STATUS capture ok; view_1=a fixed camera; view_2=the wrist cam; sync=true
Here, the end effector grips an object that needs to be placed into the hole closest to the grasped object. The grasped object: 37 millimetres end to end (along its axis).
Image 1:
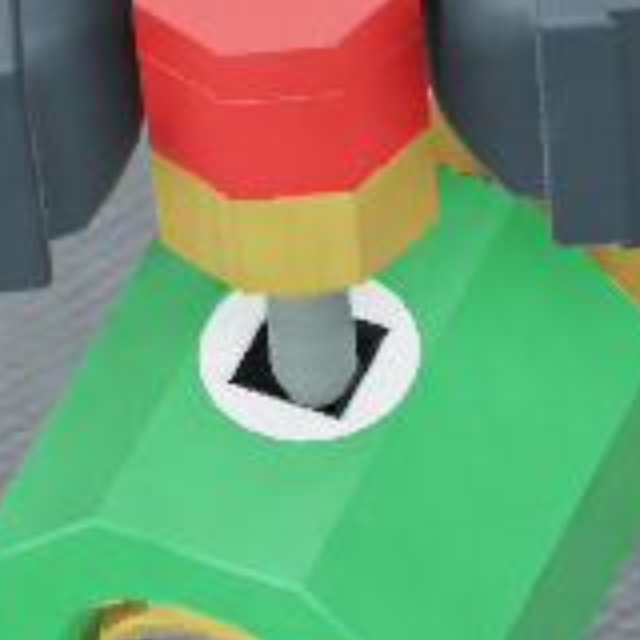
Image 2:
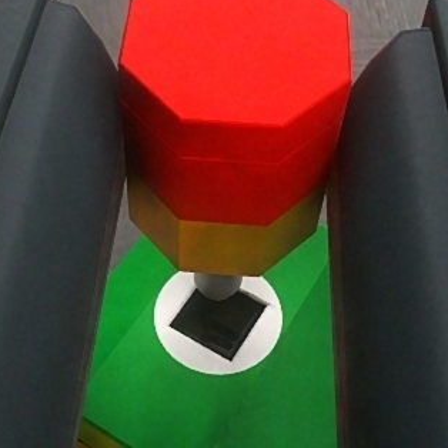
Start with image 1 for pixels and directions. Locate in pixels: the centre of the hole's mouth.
(308, 353)

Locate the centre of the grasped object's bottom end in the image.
(316, 386)

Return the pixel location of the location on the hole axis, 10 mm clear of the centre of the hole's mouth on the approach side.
(299, 249)

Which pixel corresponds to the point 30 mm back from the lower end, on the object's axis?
(280, 33)

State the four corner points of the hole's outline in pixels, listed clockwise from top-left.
(281, 294), (383, 328), (335, 412), (233, 377)

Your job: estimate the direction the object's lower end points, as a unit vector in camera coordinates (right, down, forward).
[0.08, 0.69, 0.72]

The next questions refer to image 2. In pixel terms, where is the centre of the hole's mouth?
(218, 314)

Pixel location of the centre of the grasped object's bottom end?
(217, 285)

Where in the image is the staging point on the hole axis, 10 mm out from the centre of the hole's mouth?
(222, 258)

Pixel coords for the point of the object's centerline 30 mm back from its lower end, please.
(232, 99)

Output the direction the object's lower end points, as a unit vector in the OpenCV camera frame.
[-0.04, 0.64, 0.77]

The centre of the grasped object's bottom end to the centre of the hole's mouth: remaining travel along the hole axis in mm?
0.6 mm

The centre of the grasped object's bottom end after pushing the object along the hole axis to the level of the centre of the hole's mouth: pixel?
(217, 288)

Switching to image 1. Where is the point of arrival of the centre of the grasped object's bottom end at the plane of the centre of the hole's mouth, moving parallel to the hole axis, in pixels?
(317, 392)

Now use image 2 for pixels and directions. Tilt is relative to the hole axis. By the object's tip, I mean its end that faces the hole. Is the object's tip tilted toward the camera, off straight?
No.

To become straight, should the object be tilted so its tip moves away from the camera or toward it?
It should be tilted so its tip moves toward the camera.

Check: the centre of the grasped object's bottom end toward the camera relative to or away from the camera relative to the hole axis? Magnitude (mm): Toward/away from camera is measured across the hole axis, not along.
Away, 3.0 mm

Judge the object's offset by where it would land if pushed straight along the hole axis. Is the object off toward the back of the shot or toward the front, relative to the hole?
Toward the back

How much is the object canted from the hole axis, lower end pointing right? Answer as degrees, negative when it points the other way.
-1
